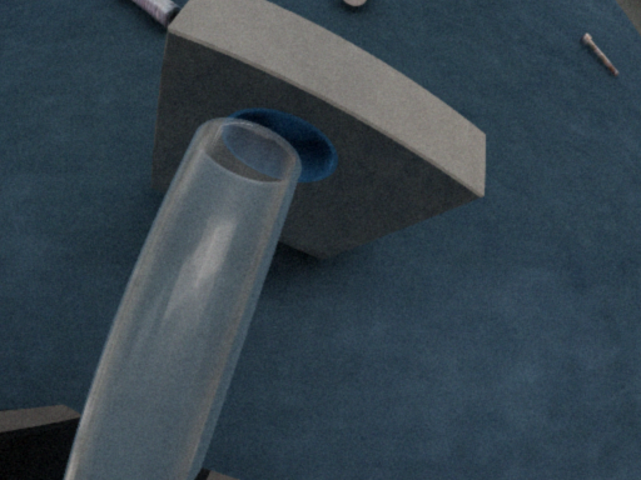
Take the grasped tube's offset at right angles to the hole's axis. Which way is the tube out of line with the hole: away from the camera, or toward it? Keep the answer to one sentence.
It is out of line toward the camera.
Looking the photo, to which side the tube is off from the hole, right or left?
Left
